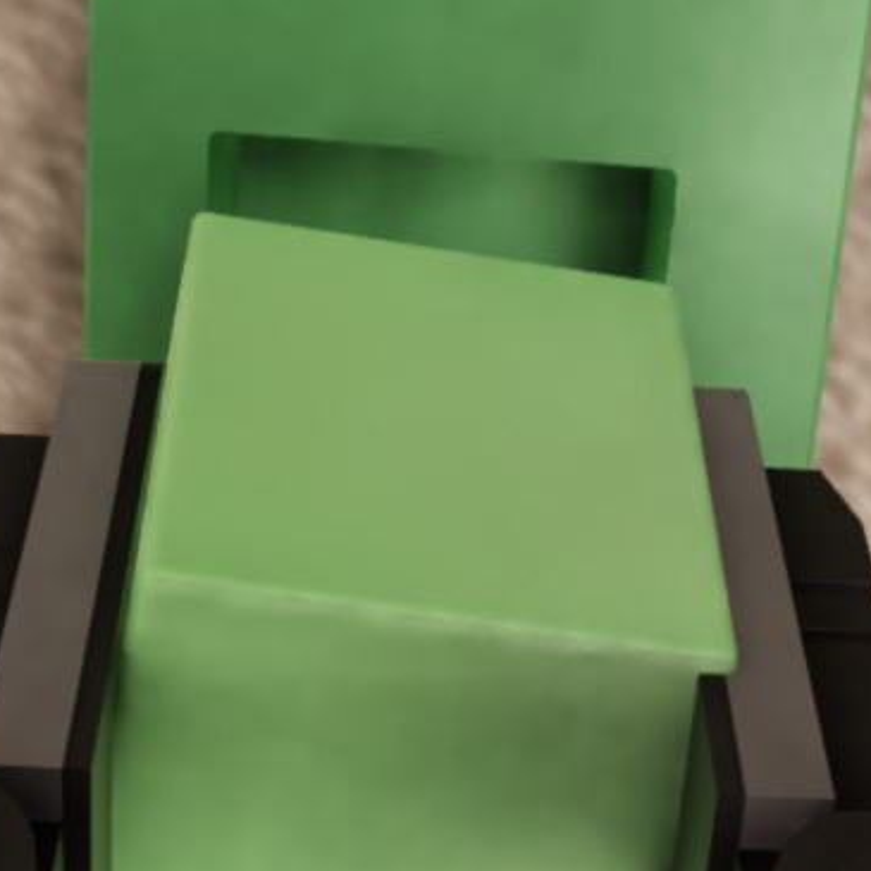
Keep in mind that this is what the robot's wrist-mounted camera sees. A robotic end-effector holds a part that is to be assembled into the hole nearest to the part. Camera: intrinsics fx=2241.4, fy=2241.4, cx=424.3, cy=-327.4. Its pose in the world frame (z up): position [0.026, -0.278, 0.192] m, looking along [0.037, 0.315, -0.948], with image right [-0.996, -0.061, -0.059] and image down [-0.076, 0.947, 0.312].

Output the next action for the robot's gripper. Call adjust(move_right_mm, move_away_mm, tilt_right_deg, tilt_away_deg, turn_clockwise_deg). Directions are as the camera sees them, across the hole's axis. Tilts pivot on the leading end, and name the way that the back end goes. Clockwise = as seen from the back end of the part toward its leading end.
adjust(2.0, 2.3, -4, -3, -7)

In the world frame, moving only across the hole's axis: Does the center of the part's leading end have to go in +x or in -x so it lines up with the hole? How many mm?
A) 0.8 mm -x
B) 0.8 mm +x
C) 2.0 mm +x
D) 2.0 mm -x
D

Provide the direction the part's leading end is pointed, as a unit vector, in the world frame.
[0.07, -0.06, -1.00]

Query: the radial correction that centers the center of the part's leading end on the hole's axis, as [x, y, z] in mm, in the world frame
[-2.0, 2.4, 0.0]

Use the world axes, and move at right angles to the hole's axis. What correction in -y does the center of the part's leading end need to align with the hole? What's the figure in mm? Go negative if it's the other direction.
-2.4

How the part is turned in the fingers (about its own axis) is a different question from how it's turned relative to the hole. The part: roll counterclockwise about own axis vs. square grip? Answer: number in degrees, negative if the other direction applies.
-7

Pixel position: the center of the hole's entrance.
x=428, y=350

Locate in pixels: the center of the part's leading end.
x=393, y=436

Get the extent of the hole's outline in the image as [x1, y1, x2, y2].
[195, 130, 678, 558]

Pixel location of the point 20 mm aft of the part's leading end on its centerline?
x=390, y=639

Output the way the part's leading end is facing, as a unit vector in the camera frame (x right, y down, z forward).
[0.00, -0.37, 0.93]

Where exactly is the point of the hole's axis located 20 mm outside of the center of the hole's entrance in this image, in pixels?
x=412, y=511

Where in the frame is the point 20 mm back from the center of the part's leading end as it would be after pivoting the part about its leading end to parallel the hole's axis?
x=372, y=624
